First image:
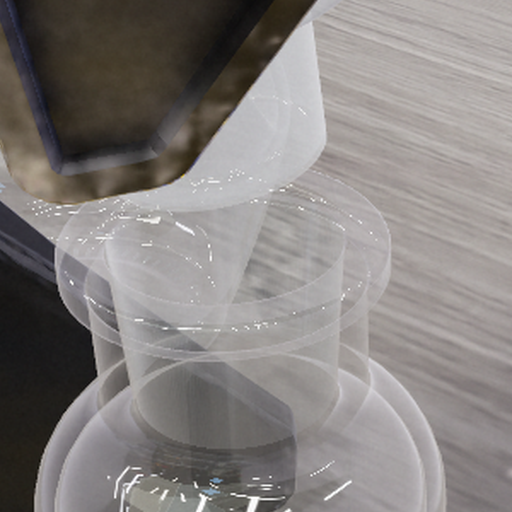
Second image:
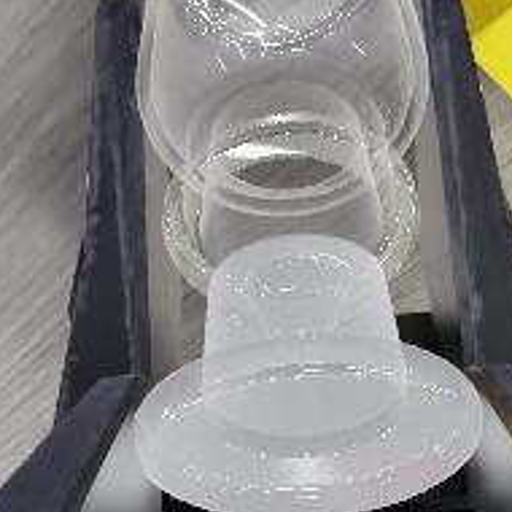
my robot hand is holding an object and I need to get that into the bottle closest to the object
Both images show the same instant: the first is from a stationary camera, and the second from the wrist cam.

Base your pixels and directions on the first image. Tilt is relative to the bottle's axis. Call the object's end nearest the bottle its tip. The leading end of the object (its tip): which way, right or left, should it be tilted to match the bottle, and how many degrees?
Left, 9.3°
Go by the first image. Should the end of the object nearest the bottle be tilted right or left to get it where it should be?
left
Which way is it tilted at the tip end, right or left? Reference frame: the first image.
right
